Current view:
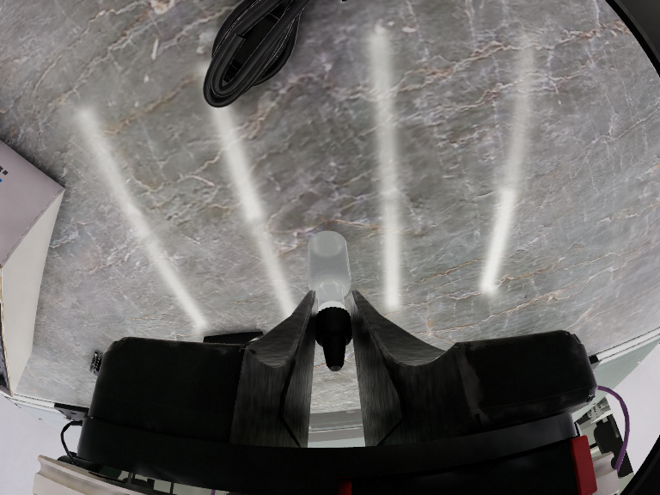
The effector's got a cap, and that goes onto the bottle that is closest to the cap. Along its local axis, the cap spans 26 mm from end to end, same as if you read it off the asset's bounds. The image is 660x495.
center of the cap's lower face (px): [332, 317]
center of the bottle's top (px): [331, 309]
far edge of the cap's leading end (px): [333, 328]
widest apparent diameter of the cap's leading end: 35 px
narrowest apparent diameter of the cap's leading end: 22 px
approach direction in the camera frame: [-0.05, -0.66, 0.75]
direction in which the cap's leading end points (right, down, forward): [-0.03, -0.63, 0.78]
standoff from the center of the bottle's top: 3.3 mm
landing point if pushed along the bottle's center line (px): [332, 311]
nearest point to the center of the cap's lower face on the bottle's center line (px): [332, 315]
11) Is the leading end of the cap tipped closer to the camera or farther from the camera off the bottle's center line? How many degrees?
farther, 2°
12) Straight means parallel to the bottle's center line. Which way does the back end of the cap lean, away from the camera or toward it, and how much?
Toward the camera, 2 degrees.
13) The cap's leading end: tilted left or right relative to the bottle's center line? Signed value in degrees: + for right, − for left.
+1
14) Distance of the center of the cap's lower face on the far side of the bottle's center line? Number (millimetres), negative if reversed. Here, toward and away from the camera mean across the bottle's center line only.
+1.8
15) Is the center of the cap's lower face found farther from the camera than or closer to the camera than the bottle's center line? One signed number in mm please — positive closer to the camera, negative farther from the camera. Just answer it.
-1.8
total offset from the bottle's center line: 1.8 mm
